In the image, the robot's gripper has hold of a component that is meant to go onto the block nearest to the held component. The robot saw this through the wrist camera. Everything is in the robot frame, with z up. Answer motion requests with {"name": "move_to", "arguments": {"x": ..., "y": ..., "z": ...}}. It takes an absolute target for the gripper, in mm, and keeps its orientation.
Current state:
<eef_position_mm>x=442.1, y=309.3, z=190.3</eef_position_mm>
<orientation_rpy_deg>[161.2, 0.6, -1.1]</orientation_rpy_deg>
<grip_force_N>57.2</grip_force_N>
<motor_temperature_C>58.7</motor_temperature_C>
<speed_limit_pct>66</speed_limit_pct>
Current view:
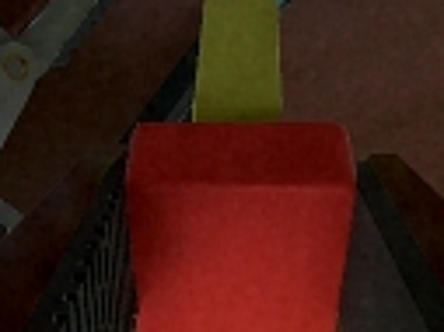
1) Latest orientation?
[161.2, 0.6, -1.1]

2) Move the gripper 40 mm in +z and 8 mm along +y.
{"name": "move_to", "arguments": {"x": 442.1, "y": 317.3, "z": 230.3}}
